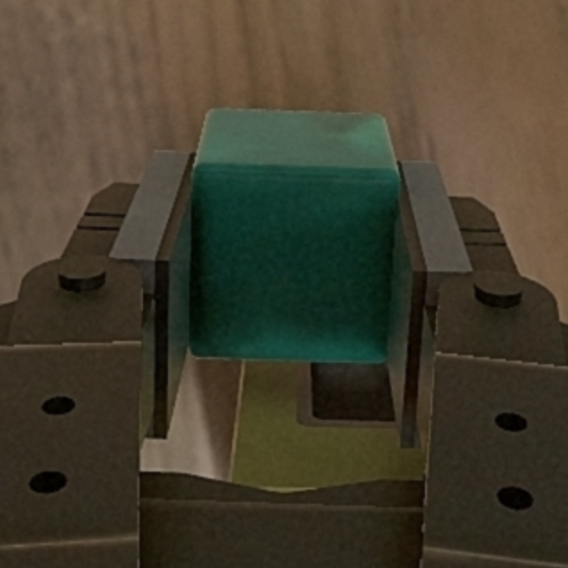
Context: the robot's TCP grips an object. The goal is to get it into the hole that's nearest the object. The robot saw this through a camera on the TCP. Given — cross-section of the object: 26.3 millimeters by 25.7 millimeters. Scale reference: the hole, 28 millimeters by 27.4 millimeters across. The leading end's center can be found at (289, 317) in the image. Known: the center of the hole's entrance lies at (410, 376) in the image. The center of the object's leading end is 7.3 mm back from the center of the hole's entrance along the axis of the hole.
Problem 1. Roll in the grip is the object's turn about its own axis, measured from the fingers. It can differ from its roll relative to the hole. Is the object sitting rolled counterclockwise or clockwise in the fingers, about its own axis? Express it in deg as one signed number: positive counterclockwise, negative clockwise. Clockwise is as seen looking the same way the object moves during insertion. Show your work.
Across its leading end, its midline runs from (195, 315) to (382, 320)
Square in the fingers, that would run from (195, 314) to (382, 321)
So it's rolled about 1° counterclockwise
Answer: 1
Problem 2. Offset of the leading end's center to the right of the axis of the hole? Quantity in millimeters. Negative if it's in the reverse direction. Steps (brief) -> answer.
Leading end at (289, 317), hole at (410, 376)
Gap along the axis ≈ 7.3 mm
Pushed straight in, it lands at (287, 367)
Its miss has a component of 123.4 px left
Scale that way ≈ 7.09 px/mm
Offset = 123.4 / 7.09 = 17.4 mm
Answer: -17.4
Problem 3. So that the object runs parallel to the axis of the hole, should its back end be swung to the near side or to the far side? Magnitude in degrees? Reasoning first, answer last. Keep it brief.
If it were straight, the object would be seen about 69° from end-on
It's seen about 62° from end-on
Its back end leans 69 - 62 = 7° to the near side, so its leading end points to the far side
Answer: 7° to the far side
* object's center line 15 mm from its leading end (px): (293, 218)
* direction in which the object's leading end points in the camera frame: [-0.05, 0.97, 0.24]
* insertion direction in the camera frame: [-0.04, 0.99, 0.13]
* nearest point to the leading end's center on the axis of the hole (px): (413, 326)
